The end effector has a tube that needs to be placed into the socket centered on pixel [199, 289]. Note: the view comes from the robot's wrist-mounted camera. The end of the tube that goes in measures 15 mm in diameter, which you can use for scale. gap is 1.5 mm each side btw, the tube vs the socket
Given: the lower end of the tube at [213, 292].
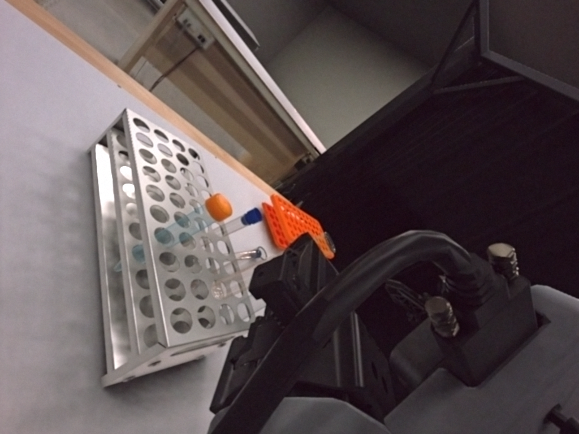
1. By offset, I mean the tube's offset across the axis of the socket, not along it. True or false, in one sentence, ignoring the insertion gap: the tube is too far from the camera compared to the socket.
False, it is not too far from the camera.
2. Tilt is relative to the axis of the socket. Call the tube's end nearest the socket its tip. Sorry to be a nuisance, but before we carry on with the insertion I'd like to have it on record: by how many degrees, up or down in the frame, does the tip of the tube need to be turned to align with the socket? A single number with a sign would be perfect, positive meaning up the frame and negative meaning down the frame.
-7°
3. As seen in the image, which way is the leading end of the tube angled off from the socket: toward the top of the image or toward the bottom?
top
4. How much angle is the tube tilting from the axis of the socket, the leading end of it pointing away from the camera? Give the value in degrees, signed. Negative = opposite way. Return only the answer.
-2
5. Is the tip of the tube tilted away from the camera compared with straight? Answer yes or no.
no
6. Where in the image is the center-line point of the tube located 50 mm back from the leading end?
[268, 269]
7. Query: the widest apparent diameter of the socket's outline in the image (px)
22 px
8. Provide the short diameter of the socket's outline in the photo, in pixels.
16 px
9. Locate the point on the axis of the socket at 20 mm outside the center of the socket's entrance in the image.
[216, 278]
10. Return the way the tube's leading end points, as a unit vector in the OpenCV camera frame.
[-0.86, 0.42, 0.28]
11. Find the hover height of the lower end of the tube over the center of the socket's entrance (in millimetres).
17.1 mm
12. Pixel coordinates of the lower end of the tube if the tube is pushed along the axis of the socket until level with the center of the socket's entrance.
[198, 301]
